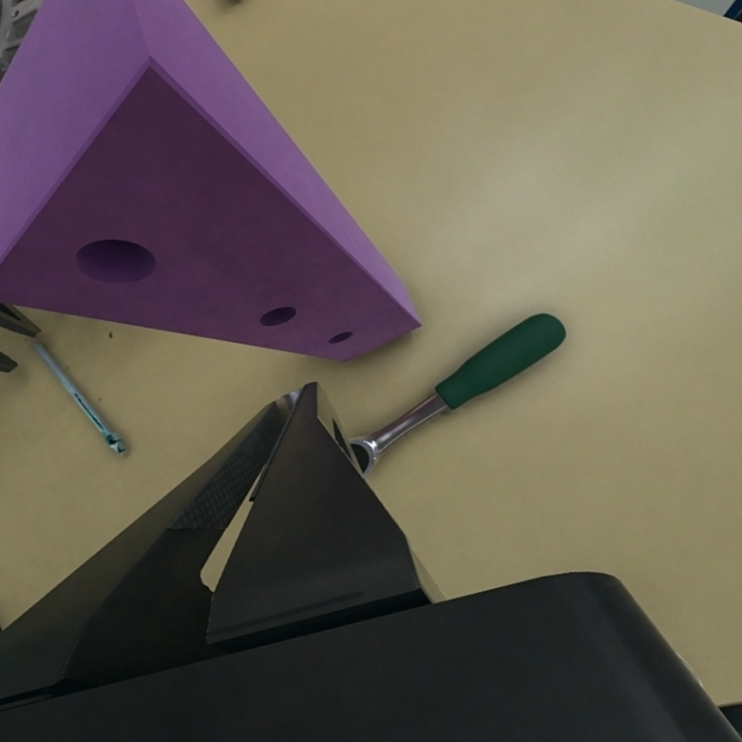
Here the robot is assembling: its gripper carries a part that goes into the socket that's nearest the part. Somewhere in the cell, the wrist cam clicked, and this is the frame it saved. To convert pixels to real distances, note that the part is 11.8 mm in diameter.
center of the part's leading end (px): (291, 392)
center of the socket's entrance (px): (278, 316)
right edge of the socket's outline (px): (296, 311)
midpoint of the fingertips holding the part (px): (298, 404)
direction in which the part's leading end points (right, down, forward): [-0.38, -0.92, 0.07]
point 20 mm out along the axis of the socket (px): (296, 369)
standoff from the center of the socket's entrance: 26 mm
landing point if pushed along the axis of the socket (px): (268, 324)
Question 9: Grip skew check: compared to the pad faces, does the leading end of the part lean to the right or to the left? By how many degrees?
Can't tell exactly from this view: probably between 7° left and 21° right. A closer look or another angle would help.
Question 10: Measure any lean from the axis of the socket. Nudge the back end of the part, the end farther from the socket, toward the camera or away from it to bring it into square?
Toward the camera
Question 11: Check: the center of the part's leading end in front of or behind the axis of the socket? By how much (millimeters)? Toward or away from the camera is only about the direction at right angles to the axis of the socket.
4 mm behind
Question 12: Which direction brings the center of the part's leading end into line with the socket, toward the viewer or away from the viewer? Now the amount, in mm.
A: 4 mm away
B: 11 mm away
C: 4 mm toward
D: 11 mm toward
C
